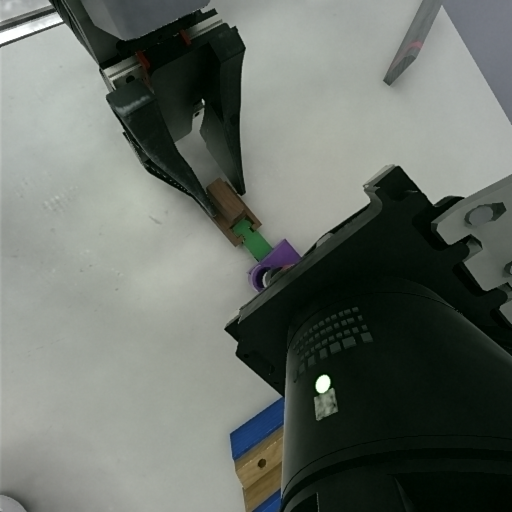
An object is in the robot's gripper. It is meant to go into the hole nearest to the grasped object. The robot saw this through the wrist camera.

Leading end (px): (271,280)
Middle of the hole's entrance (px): (267,279)
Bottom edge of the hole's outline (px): (265,290)
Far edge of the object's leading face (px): (279,282)
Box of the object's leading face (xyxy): [262, 271, 279, 289]
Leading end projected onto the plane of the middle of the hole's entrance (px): (268,280)
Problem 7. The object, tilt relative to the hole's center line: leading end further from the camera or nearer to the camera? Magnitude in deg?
Unclear from this view: probably between 34 degrees nearer and 12 degrees further. I'd look again from closer, or from another side.
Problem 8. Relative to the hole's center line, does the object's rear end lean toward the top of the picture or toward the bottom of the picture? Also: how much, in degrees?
Can't tell exactly from this view: somewhere between 24 degrees up and 22 degrees down. I'd look again from closer, or from another side.
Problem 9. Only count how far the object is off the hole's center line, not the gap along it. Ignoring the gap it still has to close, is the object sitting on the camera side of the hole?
No
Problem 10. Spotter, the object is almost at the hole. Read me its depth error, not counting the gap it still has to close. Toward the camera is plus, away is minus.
-2 mm
